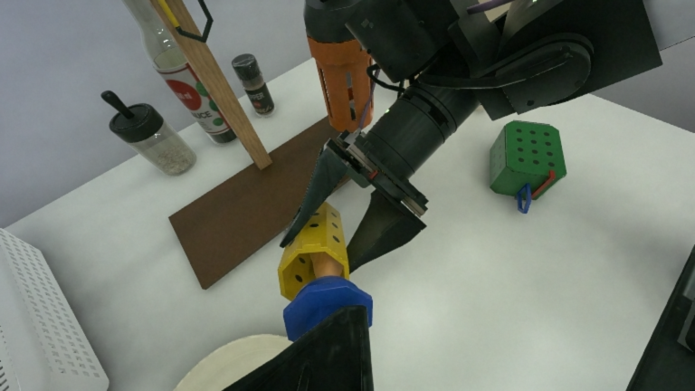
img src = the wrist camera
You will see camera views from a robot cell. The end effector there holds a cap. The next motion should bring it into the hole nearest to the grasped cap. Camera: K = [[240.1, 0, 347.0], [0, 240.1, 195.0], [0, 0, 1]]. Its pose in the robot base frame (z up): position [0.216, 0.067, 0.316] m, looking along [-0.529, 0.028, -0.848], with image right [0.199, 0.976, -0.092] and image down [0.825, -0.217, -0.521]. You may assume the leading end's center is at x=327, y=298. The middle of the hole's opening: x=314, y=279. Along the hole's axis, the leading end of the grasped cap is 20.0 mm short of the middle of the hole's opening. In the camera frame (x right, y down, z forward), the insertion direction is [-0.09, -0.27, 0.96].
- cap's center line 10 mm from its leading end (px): x=329, y=312
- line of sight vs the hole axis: 34.8 degrees
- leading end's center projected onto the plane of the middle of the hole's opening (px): x=327, y=277
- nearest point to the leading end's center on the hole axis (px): x=312, y=300
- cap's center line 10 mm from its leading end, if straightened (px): x=327, y=310
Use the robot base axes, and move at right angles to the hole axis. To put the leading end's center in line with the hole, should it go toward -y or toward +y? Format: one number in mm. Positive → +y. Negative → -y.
-8.6
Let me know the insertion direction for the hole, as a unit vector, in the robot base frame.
[-0.75, 0.00, -0.67]
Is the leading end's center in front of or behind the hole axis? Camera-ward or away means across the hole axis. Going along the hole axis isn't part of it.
in front
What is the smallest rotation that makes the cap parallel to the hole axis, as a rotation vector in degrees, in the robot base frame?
[2, -11, -2]
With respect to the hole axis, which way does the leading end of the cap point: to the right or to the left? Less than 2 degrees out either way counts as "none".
left
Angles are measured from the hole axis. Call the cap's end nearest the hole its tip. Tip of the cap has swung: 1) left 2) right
1
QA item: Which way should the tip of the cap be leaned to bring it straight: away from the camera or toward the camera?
The tip should be leaned 9.7° away from the camera.
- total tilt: 10.9 degrees
